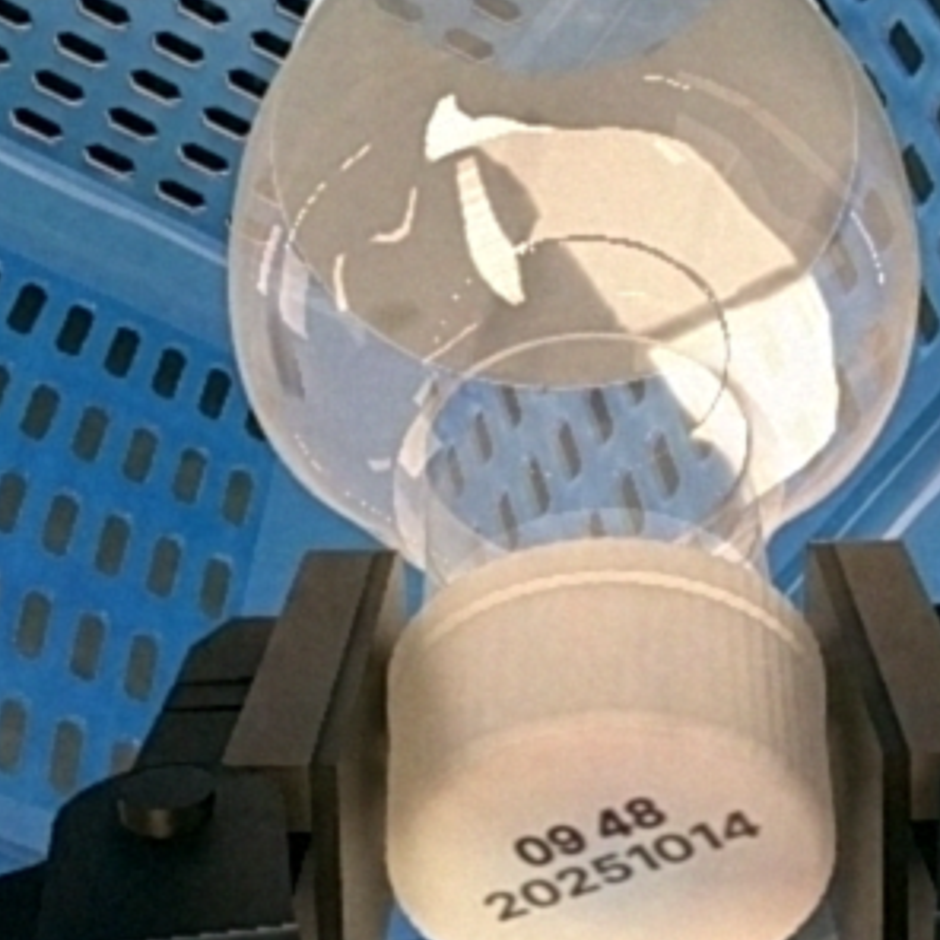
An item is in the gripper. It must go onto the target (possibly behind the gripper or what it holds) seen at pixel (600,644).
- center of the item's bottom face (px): [605, 689]
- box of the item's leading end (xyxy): [386, 535, 823, 826]
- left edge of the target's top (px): [421, 658]
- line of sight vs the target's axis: 45°
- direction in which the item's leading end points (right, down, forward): [-0.02, -0.57, 0.82]
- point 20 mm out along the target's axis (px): [617, 878]
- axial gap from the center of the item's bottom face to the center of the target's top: 0.2 cm
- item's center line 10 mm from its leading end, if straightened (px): [613, 801]
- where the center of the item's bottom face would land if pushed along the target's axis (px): [604, 670]
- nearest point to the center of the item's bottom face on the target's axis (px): [601, 662]
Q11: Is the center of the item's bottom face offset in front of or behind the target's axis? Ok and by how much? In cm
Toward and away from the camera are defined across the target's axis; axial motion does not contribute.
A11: 0.3 cm behind
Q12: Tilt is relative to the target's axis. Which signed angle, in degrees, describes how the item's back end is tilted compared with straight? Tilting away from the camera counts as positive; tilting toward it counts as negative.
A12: +4°
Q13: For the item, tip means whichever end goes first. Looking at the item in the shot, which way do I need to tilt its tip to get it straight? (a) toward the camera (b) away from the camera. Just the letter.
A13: b
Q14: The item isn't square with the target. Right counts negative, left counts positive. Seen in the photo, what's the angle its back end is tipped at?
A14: 2°
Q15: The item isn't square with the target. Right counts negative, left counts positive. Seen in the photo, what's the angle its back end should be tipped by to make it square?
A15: -2°
